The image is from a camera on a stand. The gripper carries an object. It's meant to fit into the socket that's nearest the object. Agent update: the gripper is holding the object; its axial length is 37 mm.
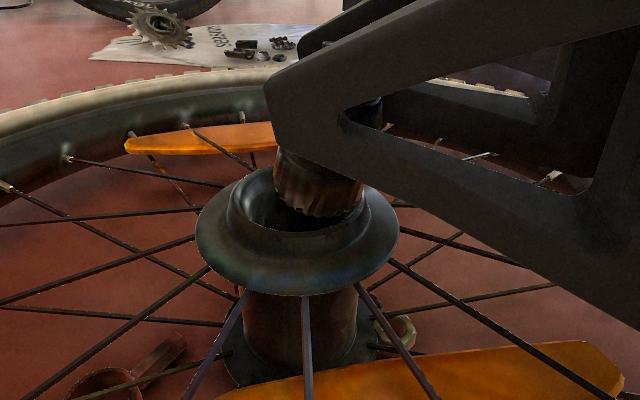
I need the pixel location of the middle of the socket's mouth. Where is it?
[298, 192]
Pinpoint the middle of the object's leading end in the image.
[315, 189]
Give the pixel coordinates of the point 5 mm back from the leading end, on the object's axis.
[319, 175]
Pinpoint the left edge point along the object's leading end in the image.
[273, 183]
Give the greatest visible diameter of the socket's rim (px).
121
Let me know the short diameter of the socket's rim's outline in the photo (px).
67
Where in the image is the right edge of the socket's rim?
[358, 192]
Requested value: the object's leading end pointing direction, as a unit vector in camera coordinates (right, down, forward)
[-0.20, 0.71, 0.68]
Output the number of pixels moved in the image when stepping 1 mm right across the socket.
3.5
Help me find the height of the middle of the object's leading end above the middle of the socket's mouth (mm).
4
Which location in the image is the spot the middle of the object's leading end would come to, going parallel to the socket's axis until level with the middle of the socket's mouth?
[315, 201]
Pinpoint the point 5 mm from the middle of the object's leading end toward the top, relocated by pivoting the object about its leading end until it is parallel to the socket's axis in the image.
[316, 173]
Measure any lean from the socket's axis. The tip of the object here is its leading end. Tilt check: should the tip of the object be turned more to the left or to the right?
right
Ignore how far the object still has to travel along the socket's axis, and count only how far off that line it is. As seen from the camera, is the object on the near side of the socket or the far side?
near
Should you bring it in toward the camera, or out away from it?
Out away from it
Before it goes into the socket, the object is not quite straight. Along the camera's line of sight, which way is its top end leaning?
Toward the camera
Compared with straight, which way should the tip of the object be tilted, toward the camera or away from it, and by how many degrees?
Toward the camera, 9.6°
